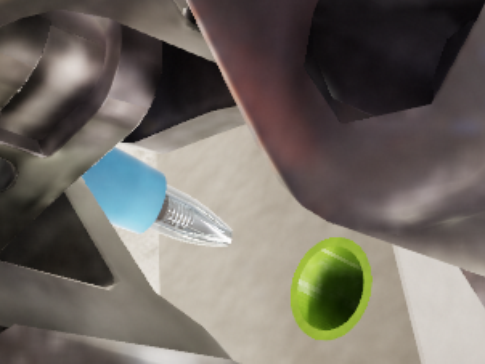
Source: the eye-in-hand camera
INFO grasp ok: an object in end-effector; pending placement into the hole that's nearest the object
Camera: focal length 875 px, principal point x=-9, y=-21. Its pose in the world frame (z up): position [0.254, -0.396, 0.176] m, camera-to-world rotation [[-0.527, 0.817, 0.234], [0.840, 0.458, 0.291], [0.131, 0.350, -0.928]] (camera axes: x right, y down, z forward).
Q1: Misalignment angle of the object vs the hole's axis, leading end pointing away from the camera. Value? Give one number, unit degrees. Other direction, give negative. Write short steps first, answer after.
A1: Leading end at x=227, y=237
20 mm back along its center line: x=108, y=183
If it were straight, that would be at x=118, y=184
The difference has a component of 10.8 px away from the camera
At about 3.6 px/mm, that's 10.8 / 3.6 = 3.0 mm
Its tail end leans asin(3.0 / 20) = 9° that way, so its leading end points towards the camera
Answer: -9

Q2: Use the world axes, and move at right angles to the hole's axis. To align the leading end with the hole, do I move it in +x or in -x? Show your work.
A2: Move down in the image ≈ 0.0 mm, along [0.92, 0.00, 0.39]
Move away from the camera ≈ 1.7 mm, along [0.39, 0.00, -0.92]
x: 0.0 × 0.92 + 1.7 × 0.39 = 0.7 mm
Answer: +x

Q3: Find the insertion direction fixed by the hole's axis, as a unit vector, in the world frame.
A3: [0.00, 1.00, 0.00]

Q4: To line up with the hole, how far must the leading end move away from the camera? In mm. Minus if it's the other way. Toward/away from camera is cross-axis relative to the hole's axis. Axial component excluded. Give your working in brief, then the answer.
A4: Leading end at x=227, y=237, hole at x=329, y=287
Gap along the axis ≈ 22.2 mm
Pushed straight in, it lands at x=337, y=291
Its miss has a component of 8.7 px towards the camera
Scale that way ≈ 4.99 px/mm
Offset = 8.7 / 4.99 = 1.7 mm
Answer: 1.7

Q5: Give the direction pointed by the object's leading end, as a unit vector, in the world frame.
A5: [-0.08, 0.99, 0.13]

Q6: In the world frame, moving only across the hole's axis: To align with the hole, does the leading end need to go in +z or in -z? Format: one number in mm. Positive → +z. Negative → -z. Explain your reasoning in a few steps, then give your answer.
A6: Move down in the image ≈ 0.0 mm, along [0.92, 0.00, 0.39]
Move away from the camera ≈ 1.7 mm, along [0.39, 0.00, -0.92]
z: 0.0 × 0.39 + 1.7 × -0.92 = -1.6 mm
Answer: -1.6

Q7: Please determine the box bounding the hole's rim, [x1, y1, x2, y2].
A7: [297, 246, 363, 330]

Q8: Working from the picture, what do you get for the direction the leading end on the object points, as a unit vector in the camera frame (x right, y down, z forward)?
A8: [0.89, 0.43, 0.15]

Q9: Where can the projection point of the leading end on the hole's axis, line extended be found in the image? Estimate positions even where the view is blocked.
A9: x=220, y=234
